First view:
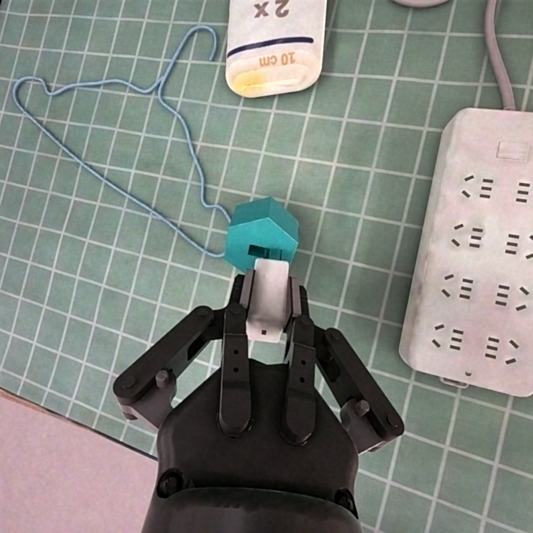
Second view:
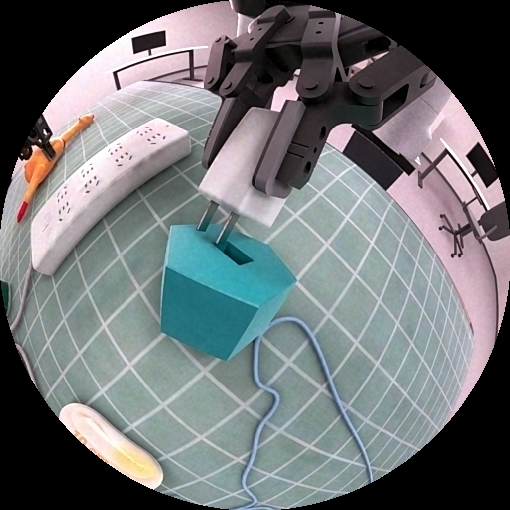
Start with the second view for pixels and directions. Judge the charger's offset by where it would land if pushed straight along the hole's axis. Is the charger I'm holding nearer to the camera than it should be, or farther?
It's farther than it should be.
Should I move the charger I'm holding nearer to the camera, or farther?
I should move it nearer.
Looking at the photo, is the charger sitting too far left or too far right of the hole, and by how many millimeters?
Too far left, 12.2 mm
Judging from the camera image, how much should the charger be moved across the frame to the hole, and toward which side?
12.2 mm toward the right
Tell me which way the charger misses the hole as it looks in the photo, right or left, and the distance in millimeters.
Left, 12.2 millimeters
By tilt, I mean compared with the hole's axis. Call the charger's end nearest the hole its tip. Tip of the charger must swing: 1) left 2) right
2
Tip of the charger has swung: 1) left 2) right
1
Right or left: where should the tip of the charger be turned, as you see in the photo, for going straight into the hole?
right
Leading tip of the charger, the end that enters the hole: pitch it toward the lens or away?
Away
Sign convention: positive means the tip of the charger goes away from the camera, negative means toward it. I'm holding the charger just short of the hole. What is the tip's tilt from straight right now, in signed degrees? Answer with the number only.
-12
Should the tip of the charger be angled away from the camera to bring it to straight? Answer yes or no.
yes
